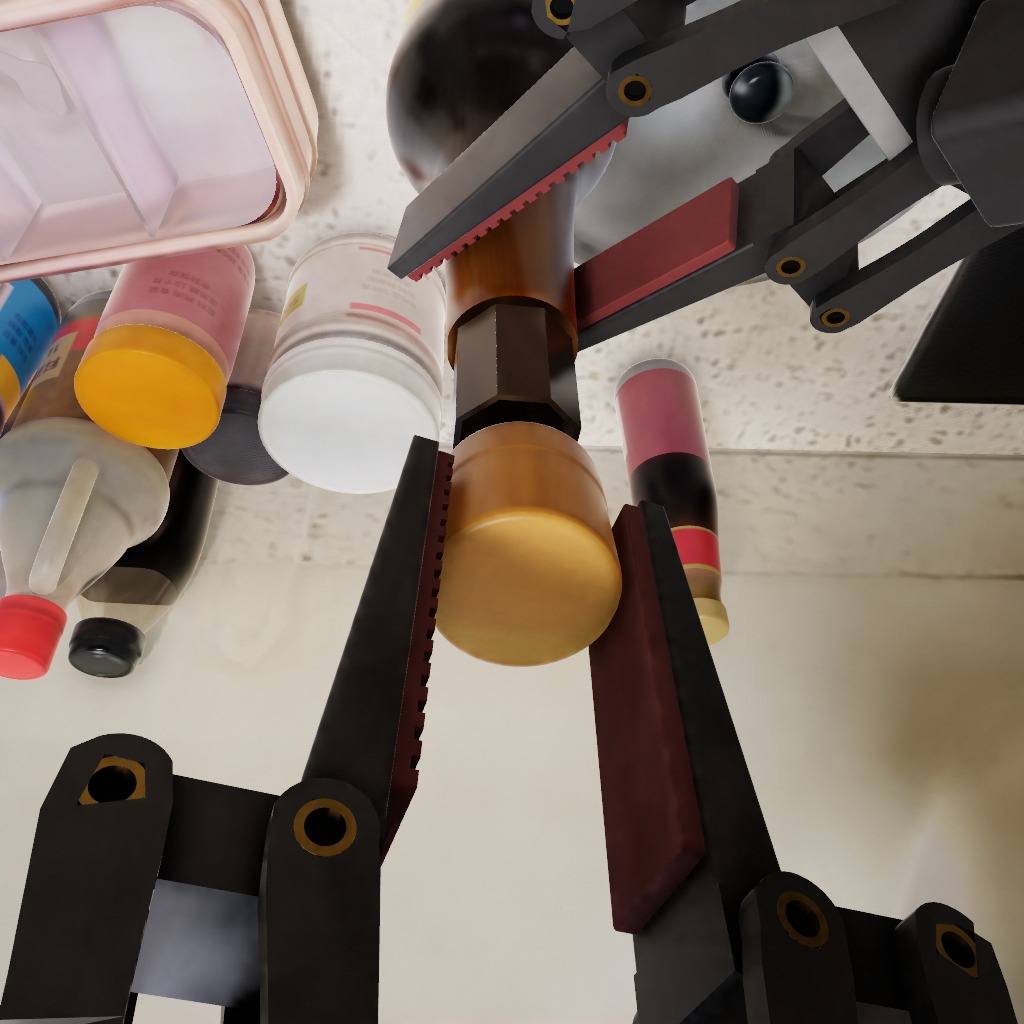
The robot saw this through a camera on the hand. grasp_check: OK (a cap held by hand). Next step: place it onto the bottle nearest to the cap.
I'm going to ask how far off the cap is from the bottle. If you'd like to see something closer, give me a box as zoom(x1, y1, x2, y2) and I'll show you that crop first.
zoom(240, 310, 740, 810)
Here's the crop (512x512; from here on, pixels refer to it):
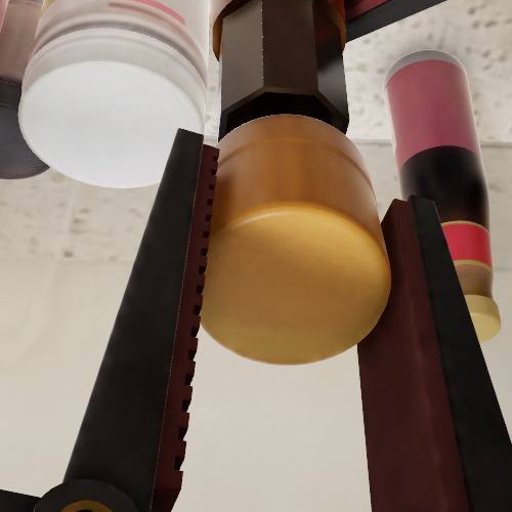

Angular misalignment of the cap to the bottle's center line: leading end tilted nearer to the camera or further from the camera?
further

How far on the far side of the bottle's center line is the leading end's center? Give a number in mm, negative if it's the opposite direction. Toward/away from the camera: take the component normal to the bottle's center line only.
-2.0

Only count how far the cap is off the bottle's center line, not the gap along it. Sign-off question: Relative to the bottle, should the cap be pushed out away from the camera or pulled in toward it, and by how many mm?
Out away from the camera, 2.0 mm

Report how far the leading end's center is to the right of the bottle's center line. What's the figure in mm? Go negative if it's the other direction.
0.3

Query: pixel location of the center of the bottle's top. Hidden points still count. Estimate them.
(282, 135)

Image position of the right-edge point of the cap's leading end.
(369, 186)

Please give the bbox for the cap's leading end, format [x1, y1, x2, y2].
[200, 113, 369, 257]

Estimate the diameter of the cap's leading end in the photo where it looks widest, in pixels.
170 px

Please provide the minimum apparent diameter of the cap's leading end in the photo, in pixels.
144 px

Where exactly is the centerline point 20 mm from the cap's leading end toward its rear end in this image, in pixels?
(287, 249)

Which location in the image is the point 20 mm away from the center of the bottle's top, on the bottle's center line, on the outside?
(284, 211)

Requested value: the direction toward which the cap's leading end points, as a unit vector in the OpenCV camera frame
[-0.02, -0.54, 0.84]

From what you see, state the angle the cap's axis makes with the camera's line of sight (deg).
32°

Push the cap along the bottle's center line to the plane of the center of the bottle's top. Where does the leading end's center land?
(283, 128)

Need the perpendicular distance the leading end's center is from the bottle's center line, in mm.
2.0 mm
